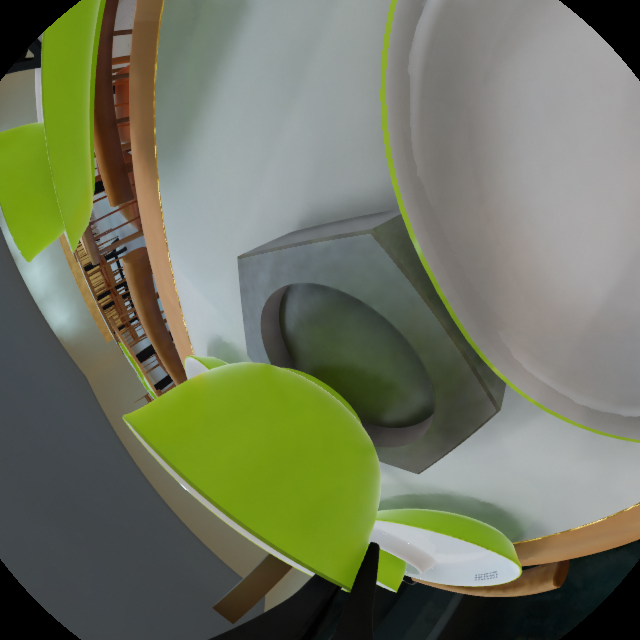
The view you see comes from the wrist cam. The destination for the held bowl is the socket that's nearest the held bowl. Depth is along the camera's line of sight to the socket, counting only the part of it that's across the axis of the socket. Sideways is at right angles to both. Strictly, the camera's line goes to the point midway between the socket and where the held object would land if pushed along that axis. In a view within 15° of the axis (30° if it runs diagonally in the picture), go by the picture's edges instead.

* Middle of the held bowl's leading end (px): [308, 414]
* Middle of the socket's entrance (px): [334, 378]
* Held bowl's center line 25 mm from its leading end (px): [280, 451]
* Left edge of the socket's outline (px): [261, 312]
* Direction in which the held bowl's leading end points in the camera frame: [0.49, -0.50, 0.71]
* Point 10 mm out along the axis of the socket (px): [320, 394]
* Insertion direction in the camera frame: [0.60, -0.50, 0.62]
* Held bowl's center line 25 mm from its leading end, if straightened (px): [275, 449]
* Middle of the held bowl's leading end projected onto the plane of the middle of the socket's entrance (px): [316, 405]
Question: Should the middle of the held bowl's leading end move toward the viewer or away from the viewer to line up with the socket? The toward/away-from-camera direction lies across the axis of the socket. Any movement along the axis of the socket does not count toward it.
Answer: Toward
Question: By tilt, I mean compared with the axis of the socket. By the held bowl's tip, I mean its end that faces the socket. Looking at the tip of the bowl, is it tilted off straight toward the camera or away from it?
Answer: Away
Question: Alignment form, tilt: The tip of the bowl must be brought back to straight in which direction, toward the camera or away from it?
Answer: The tip must be brought back 6° toward the camera.
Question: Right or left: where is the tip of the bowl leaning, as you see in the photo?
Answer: left
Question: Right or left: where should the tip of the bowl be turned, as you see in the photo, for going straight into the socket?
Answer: right
